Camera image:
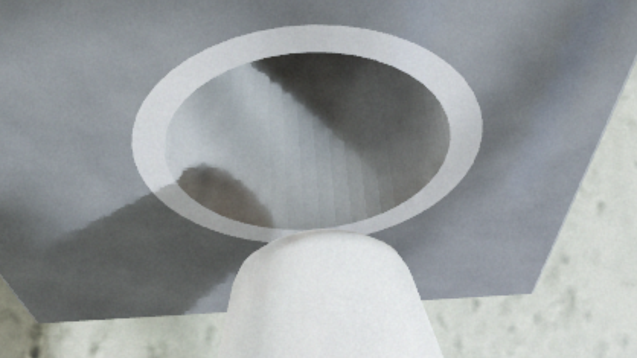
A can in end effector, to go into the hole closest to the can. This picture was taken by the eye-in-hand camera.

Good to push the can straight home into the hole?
Yes. It's lined up and straight, so slide it straight in.
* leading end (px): (319, 259)
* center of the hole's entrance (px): (307, 154)
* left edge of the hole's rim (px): (165, 164)
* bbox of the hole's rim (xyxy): [164, 51, 450, 229]
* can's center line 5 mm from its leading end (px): (322, 303)
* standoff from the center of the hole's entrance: 14 mm
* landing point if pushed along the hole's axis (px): (311, 151)
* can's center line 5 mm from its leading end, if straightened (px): (322, 302)
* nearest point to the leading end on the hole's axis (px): (314, 262)
